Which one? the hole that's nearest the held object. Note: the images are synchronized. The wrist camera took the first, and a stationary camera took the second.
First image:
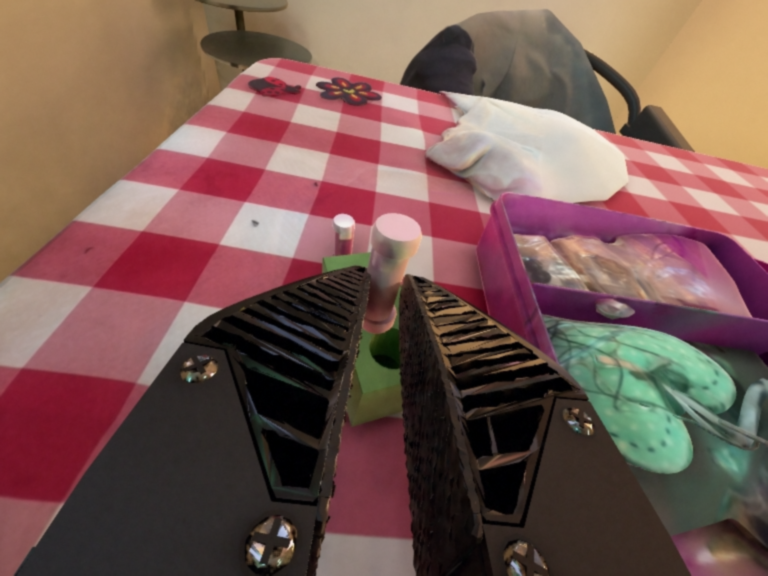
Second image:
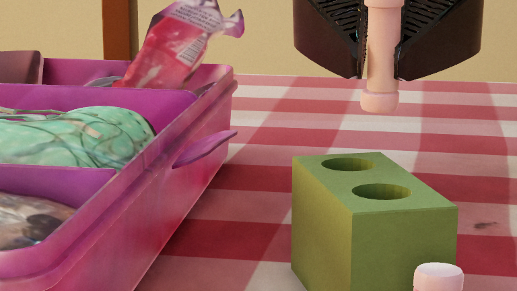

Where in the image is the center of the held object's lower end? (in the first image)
(375, 320)

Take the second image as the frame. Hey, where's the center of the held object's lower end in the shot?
(379, 108)

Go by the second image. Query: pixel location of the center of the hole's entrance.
(348, 164)

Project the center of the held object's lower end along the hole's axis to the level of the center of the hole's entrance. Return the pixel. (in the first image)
(367, 346)

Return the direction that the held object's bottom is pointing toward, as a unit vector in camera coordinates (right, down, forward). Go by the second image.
[0.00, 0.96, 0.29]

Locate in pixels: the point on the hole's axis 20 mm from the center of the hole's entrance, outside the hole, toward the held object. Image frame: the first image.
(403, 319)

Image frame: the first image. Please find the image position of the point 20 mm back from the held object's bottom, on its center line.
(385, 279)

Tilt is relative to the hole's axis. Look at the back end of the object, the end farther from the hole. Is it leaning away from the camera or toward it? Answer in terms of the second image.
Toward it

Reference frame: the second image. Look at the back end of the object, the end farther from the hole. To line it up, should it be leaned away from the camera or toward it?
Away

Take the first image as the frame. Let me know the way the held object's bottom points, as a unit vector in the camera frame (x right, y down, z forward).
[-0.17, 0.67, 0.73]

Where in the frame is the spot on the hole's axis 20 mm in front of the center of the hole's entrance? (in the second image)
(349, 105)

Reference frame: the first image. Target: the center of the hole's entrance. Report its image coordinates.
(392, 347)

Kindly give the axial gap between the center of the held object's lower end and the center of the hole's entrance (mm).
19.0

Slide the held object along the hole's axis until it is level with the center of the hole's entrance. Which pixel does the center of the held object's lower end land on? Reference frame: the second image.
(377, 164)

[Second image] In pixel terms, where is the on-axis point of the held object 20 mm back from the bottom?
(381, 48)

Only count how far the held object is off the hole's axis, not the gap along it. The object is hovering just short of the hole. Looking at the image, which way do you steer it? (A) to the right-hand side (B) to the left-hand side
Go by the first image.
A
